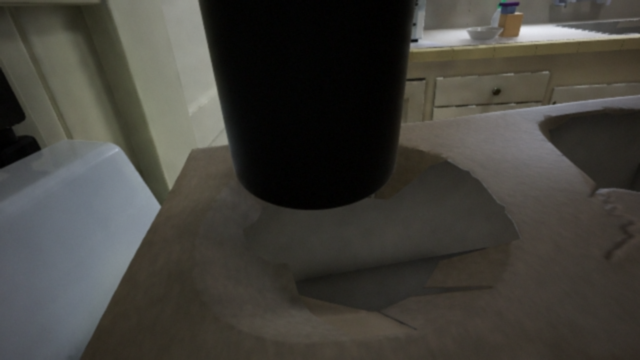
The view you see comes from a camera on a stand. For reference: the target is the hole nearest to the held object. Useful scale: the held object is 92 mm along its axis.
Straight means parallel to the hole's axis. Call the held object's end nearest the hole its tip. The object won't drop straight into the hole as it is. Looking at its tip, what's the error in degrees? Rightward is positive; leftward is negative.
-3°
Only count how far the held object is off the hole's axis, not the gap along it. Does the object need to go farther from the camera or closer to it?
Closer to the camera, by 2 mm.
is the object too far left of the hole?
yes
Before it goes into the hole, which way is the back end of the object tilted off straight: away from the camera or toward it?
The back end is tilted 9° toward the camera.
